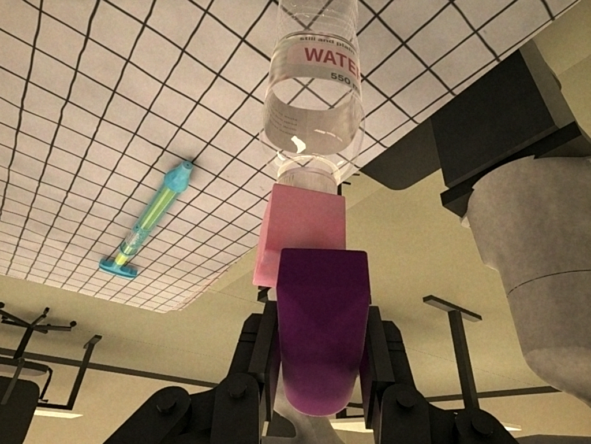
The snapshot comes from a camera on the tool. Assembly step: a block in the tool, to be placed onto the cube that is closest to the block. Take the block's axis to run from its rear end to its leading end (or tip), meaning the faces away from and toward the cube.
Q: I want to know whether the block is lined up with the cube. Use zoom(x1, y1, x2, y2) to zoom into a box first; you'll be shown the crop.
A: zoom(210, 214, 440, 444)
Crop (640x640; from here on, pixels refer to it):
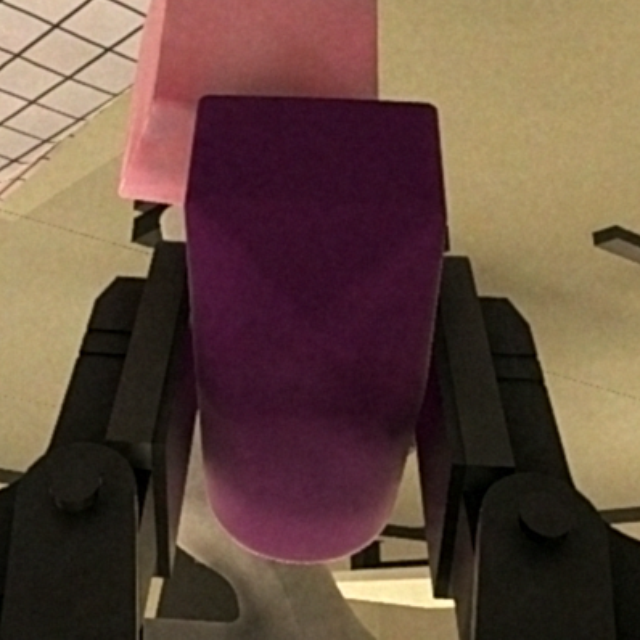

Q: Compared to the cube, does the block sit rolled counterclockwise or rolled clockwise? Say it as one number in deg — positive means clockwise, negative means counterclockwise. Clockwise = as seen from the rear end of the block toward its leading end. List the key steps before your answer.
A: Across its leading end, its midline runs from (205, 227) to (413, 239)
Matched to the cube, that would run from (208, 212) to (406, 254)
So it's rolled about 15° counterclockwise
Answer: -15

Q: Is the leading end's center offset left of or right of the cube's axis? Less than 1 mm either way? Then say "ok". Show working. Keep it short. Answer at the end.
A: Leading end at (308, 233), cube at (239, 171)
Gap along the axis ≈ 9.6 mm
Pushed straight on, it lands at (309, 174)
Its miss has a component of 70.8 px right
Scale that way ≈ 6.45 px/mm
Offset = 70.8 / 6.45 = 11.0 mm
Answer: right

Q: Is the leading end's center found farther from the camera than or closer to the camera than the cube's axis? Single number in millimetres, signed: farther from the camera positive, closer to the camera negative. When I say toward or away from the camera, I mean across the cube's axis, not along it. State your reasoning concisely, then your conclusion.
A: Leading end at (308, 233), cube at (239, 171)
Gap along the axis ≈ 9.6 mm
Pushed straight on, it lands at (309, 174)
Its miss has a component of 0.5 px farther from the camera
Scale that way ≈ 2.71 px/mm
Offset = 0.5 / 2.71 = 0.2 mm
Answer: 0.2

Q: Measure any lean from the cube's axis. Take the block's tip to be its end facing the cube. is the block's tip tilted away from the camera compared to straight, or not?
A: yes

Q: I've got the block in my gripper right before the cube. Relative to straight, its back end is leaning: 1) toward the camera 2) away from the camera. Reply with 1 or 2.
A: 1

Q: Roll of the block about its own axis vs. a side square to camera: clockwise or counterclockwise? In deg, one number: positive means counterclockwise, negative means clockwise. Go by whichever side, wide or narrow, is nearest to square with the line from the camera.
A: -1

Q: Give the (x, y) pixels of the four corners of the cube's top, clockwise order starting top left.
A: (150, 101), (382, 139), (310, 226), (115, 198)

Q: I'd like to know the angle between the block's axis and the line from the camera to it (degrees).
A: 56°

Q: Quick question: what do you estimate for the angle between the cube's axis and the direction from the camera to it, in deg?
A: 65°

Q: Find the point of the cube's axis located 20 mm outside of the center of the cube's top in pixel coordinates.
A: (231, 297)

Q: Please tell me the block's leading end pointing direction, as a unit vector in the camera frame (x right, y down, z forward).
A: [0.08, -0.70, 0.71]

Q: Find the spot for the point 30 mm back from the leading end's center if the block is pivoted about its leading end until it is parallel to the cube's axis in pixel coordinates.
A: (305, 446)

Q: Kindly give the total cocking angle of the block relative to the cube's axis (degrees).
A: 13°
